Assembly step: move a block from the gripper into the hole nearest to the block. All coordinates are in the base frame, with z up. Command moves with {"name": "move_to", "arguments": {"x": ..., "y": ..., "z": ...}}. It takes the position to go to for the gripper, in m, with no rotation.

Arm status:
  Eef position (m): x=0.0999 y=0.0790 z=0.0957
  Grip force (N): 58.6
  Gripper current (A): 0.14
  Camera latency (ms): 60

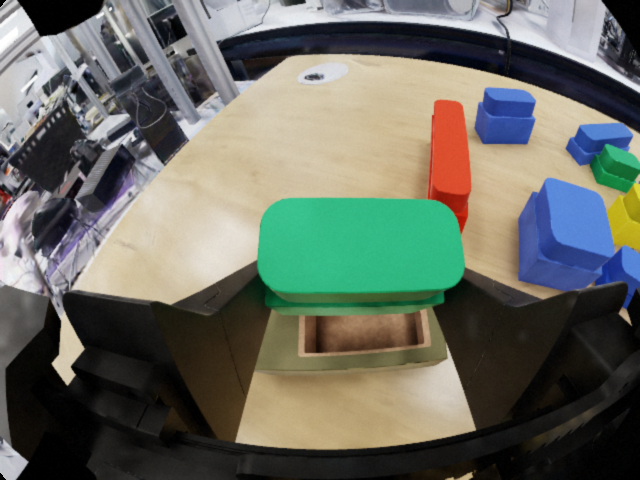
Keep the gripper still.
{"name": "move_to", "arguments": {"x": 0.0999, "y": 0.0790, "z": 0.0957}}
